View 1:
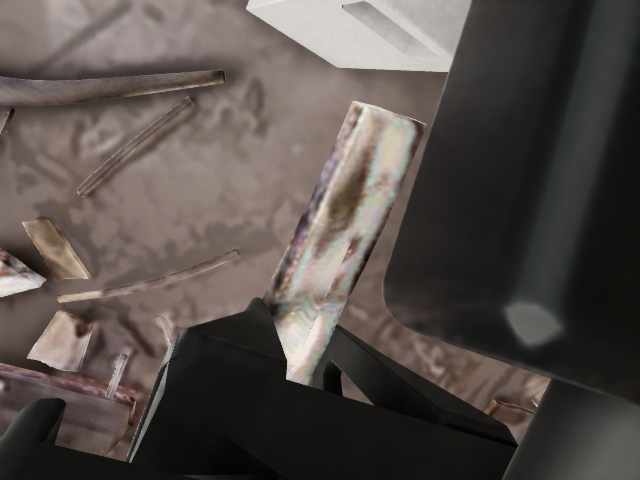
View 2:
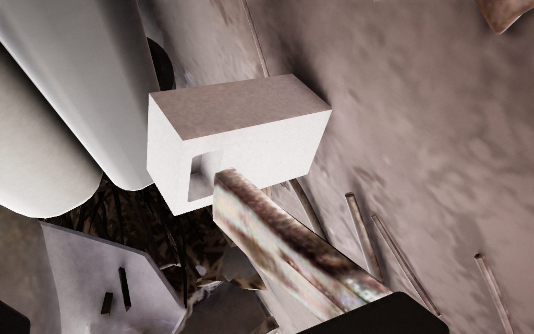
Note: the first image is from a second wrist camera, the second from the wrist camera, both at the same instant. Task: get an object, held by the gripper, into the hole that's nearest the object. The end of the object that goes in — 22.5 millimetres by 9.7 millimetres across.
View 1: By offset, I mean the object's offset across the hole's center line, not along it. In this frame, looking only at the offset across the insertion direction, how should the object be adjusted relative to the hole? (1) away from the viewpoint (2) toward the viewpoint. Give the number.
2
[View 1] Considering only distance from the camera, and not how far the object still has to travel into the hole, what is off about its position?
It is too far from the camera
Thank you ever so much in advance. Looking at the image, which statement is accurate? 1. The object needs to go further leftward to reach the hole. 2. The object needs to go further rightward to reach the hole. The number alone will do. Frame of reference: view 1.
1
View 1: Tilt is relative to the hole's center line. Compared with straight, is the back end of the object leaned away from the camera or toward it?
Away from the camera
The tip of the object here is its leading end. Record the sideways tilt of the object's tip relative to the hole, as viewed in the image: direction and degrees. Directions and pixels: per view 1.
Left, 2°
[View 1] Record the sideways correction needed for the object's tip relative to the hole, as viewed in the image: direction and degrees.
Right, 2°
